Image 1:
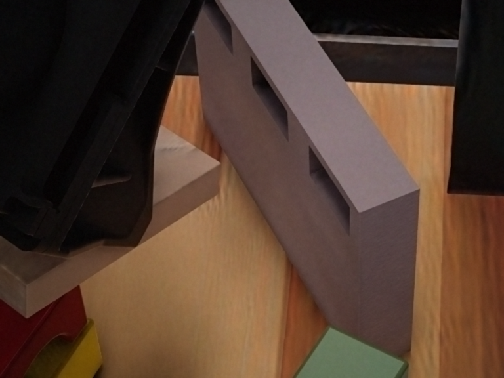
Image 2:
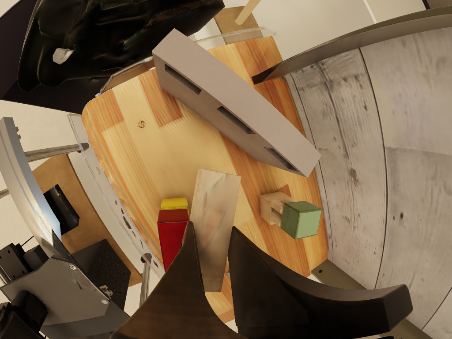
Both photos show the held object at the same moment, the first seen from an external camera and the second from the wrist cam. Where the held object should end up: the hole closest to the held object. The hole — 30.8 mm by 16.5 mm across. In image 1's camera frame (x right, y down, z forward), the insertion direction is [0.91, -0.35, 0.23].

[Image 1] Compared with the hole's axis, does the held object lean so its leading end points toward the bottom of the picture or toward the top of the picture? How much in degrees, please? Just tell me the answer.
up, 8.5°

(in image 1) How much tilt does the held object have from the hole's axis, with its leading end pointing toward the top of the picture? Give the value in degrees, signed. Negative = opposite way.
8.5

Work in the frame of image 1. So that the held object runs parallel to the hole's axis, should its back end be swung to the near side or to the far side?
far side

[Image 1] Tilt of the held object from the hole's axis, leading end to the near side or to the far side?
far side

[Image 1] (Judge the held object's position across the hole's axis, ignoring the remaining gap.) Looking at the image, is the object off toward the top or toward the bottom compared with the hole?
It's off toward the bottom of the image.

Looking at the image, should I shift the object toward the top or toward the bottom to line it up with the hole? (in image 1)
Shift it toward the top of the image.

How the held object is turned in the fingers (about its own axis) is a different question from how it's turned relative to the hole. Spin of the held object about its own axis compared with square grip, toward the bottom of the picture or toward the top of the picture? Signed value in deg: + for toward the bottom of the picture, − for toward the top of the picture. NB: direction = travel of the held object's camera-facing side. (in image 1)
0.8

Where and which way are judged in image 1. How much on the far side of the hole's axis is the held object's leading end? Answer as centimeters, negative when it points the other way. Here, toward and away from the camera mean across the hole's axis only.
-0.75

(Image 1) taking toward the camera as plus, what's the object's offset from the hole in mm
+7.5 mm
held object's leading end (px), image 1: [189, 158]
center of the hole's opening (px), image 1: [269, 98]
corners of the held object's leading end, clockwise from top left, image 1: [160, 123], [221, 162], [218, 194], [158, 155]
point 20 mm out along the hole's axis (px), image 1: [218, 117]
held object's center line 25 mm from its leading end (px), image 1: [138, 190]
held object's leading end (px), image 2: [219, 172]
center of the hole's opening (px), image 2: [235, 120]
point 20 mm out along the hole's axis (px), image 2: [219, 143]
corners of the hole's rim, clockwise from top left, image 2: [216, 108], [221, 105], [256, 134], [247, 134]
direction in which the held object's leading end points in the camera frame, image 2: [0.17, -0.98, 0.11]
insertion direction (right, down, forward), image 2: [0.58, -0.81, 0.02]
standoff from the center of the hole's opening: 3.66 cm
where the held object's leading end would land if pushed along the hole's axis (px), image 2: [248, 131]
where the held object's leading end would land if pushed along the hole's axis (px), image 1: [284, 122]
